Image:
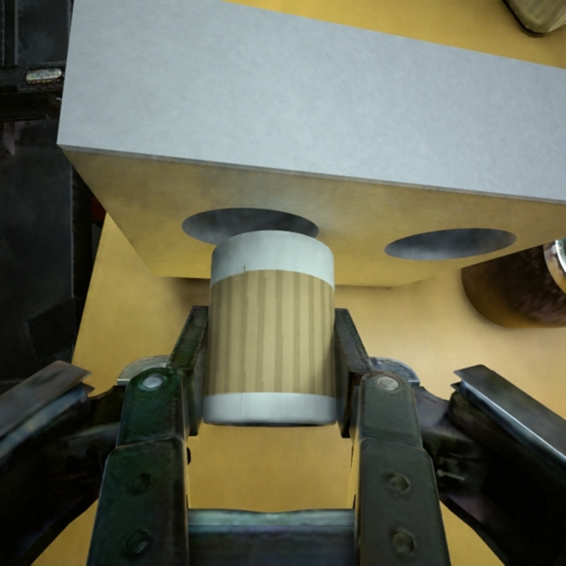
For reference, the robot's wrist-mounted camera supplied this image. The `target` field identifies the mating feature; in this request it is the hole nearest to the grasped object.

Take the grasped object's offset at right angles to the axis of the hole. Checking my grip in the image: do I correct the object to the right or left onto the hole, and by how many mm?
Left, 7.5 mm
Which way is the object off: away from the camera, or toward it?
away
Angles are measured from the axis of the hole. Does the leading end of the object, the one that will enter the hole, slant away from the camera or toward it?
away
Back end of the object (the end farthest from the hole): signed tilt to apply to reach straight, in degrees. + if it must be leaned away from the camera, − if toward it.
13.6°
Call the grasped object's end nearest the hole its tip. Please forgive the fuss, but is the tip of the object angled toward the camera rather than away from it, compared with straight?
No
